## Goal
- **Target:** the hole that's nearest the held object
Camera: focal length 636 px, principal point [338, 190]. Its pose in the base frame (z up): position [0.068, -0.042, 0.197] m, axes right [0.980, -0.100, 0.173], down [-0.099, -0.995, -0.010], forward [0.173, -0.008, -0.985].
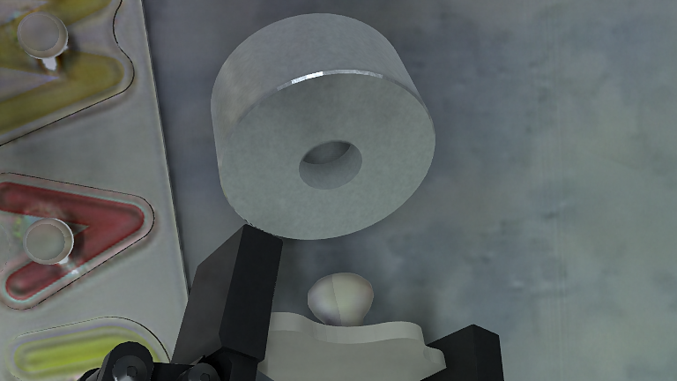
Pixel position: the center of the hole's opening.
[330, 165]
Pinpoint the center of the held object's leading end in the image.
[338, 280]
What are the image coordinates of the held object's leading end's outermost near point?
[333, 268]
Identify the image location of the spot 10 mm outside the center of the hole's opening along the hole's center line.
[340, 194]
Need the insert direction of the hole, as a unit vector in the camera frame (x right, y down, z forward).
[-0.22, -0.68, 0.70]
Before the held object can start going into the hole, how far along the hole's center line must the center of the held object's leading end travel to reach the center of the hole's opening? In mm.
34.3 mm
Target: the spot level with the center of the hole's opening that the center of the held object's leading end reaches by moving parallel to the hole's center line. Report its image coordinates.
[305, 163]
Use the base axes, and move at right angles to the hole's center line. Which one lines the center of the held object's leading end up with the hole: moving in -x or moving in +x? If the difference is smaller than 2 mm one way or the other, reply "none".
+x
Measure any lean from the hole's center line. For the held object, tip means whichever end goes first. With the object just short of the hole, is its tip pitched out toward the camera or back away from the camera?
Out toward the camera
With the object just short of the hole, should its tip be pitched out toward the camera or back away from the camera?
Back away from the camera
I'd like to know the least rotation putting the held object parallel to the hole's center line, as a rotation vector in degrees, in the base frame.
[-12, 3, 3]
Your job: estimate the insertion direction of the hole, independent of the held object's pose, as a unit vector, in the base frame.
[-0.02, 0.69, -0.72]
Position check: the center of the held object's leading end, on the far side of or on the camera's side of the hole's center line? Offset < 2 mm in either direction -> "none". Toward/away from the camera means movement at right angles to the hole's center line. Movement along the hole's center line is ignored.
Camera's side
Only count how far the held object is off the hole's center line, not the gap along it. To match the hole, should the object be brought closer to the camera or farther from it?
Farther
